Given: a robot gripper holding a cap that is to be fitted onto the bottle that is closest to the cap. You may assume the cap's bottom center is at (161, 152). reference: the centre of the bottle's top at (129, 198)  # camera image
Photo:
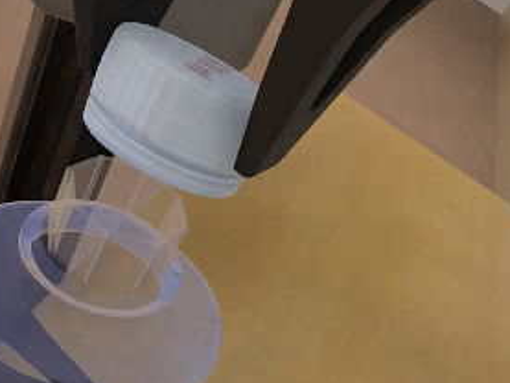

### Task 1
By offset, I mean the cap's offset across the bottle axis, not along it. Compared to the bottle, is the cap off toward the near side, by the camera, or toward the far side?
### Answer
Toward the near side, 4.3 mm.

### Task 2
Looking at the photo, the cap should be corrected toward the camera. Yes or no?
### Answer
No

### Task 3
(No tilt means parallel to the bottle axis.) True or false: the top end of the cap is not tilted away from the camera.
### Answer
False
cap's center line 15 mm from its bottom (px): (196, 82)
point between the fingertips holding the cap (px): (178, 120)
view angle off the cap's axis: 73.1 degrees
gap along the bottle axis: 16.2 mm
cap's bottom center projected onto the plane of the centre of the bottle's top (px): (133, 213)
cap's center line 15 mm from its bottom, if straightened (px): (192, 87)
